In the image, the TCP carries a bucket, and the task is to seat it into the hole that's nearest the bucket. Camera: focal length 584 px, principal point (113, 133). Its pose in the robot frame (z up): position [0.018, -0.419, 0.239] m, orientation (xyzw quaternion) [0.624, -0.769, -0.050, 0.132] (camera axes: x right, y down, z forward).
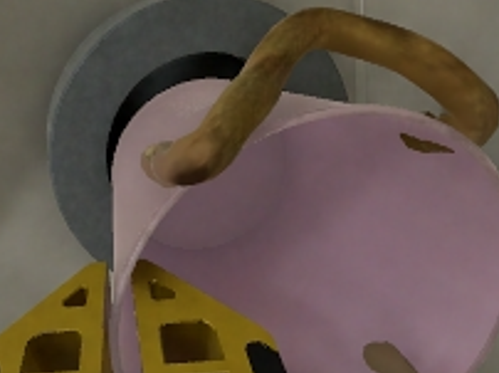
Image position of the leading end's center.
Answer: (202, 168)

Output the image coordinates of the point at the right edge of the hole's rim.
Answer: (301, 149)

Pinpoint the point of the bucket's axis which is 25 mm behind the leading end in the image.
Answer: (225, 196)

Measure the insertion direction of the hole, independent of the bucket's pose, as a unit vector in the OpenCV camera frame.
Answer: [-0.14, -0.24, 0.96]

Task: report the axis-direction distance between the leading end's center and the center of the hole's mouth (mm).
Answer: 5.8

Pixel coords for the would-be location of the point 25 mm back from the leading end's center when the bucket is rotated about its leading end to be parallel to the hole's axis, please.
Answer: (223, 190)

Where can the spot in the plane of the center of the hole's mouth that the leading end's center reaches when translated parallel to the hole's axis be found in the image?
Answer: (198, 163)

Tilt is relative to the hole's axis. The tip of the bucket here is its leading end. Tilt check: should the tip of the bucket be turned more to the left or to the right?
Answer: right

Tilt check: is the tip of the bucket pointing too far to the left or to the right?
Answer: left

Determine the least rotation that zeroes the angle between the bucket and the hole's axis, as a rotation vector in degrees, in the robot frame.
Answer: [-1, 5, 0]

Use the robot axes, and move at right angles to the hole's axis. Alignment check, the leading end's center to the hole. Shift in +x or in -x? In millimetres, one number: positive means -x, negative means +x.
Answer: -3.6

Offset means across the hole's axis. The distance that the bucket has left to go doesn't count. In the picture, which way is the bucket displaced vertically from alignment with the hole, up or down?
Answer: Down

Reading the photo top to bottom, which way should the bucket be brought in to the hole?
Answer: Toward the top

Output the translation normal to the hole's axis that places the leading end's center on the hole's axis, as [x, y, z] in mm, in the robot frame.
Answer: [3.6, -3.7, 0.0]

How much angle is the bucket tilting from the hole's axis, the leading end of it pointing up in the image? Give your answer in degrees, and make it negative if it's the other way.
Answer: 5

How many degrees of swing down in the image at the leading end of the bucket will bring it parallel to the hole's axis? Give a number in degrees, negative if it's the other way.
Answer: 5
